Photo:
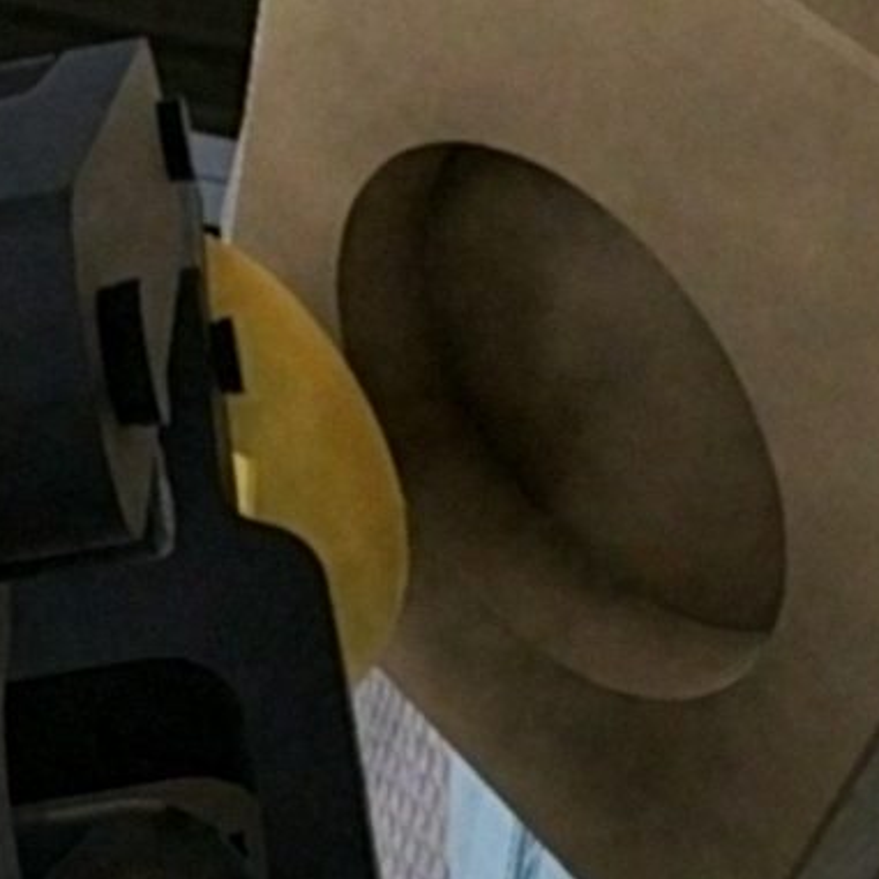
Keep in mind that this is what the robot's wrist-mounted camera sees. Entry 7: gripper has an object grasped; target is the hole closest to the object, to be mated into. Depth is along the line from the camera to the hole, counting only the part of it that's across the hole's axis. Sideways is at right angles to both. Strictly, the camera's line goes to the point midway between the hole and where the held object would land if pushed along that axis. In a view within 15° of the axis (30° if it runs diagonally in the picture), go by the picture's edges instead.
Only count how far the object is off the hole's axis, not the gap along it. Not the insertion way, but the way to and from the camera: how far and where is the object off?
22 mm too far from the camera
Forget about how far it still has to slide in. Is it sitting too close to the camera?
No
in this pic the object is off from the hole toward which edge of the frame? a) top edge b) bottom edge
a
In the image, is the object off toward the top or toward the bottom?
Top
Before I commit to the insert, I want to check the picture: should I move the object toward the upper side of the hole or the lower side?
Move it toward the lower side in the picture.
